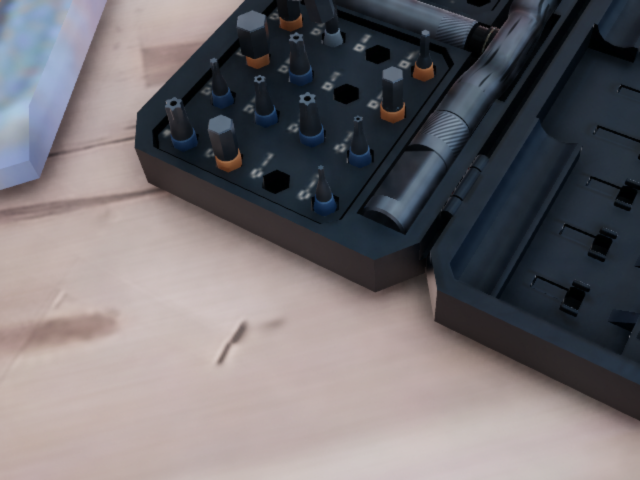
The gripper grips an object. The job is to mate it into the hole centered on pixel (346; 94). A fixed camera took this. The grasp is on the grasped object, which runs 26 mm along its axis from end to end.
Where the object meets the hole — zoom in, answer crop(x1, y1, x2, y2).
crop(230, 0, 410, 180)
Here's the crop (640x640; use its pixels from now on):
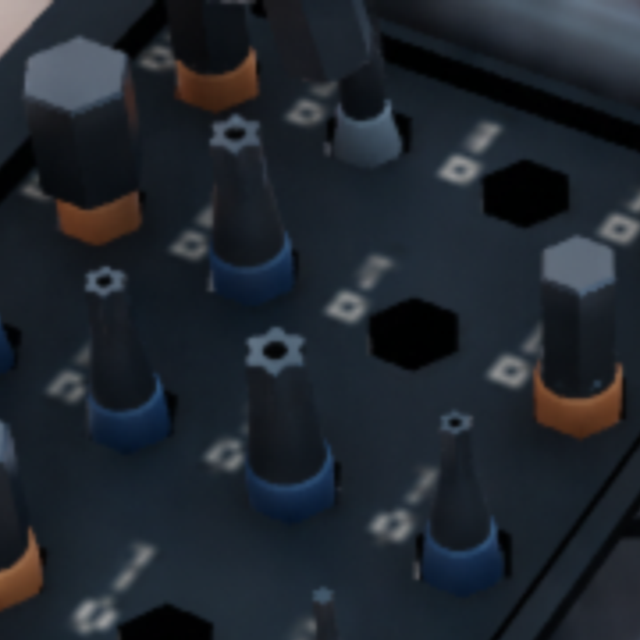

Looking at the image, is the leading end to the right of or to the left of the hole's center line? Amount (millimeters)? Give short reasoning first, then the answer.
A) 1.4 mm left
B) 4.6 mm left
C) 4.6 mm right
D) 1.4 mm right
Leading end at (331, 59), hole at (412, 334)
Gap along the axis ≈ 22.0 mm
Pushed straight in, it lands at (350, 274)
Its miss has a component of 58.0 px to the left
Scale that way ≈ 12.54 px/mm
Offset = 58.0 / 12.54 = 4.6 mm
Answer: B

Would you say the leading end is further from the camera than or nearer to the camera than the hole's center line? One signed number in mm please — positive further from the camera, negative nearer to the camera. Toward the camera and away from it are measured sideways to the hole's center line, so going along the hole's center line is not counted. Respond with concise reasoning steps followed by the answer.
Leading end at (331, 59), hole at (412, 334)
Gap along the axis ≈ 22.0 mm
Pushed straight in, it lands at (350, 274)
Its miss has a component of 65.5 px further from the camera
Scale that way ≈ 8.98 px/mm
Offset = 65.5 / 8.98 = 7.3 mm
Answer: 7.3

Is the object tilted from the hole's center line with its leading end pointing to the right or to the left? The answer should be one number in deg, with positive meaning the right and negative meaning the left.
11

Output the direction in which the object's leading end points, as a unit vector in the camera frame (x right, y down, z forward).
[0.26, 0.61, 0.75]

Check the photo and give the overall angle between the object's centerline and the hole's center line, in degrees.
12 degrees

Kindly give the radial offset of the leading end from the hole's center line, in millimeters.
8.6 mm
